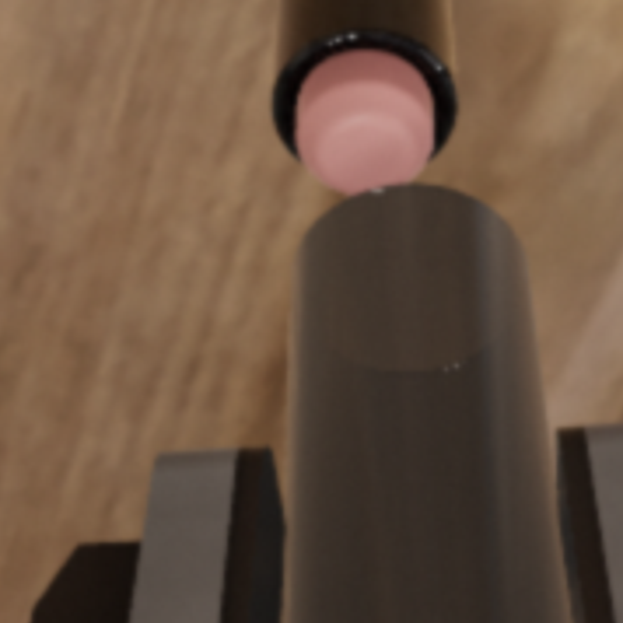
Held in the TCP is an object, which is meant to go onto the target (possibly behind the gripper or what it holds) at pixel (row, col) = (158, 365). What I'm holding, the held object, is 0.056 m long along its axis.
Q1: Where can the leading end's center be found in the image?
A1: x=409, y=282

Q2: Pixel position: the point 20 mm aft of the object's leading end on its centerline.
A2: x=417, y=453

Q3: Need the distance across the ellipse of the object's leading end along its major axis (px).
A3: 238

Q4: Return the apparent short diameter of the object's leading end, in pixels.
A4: 191

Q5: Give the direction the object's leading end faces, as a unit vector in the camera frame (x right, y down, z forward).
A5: [-0.02, -0.60, 0.80]

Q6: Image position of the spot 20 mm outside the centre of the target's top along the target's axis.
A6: x=367, y=317

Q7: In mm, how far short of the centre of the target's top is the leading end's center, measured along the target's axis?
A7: 14 mm

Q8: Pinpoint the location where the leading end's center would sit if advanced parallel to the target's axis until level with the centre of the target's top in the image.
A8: x=405, y=177

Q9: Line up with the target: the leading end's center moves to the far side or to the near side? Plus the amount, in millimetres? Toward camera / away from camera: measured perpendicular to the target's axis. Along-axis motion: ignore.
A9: 2 mm to the near side

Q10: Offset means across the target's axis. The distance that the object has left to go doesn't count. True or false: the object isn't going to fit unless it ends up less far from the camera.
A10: True

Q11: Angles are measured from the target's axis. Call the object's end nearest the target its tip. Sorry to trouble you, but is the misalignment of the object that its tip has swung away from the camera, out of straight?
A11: Yes

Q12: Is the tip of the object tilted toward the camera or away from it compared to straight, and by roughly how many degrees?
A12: Away from the camera, 4°
